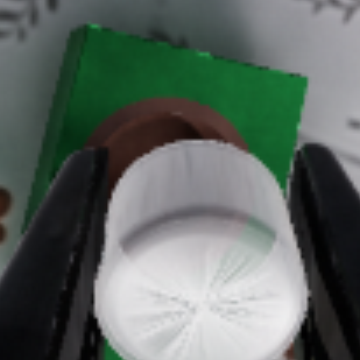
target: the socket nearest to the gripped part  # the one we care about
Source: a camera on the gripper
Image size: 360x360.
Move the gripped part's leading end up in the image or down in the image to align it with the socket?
up
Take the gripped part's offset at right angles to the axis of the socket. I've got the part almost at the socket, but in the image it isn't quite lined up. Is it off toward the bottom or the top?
bottom
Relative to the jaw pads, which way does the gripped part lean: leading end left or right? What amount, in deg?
0°
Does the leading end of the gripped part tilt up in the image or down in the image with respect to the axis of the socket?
up
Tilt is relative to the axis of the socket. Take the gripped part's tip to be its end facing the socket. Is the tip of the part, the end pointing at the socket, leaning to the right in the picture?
Yes
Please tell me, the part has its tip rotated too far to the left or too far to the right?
Too far to the right.
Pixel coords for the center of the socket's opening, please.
[166, 188]
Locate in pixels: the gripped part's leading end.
[197, 220]
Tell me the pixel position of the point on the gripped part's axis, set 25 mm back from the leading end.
[201, 305]
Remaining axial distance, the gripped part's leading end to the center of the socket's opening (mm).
19 mm
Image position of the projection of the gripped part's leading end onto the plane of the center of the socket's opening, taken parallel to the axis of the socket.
[165, 201]
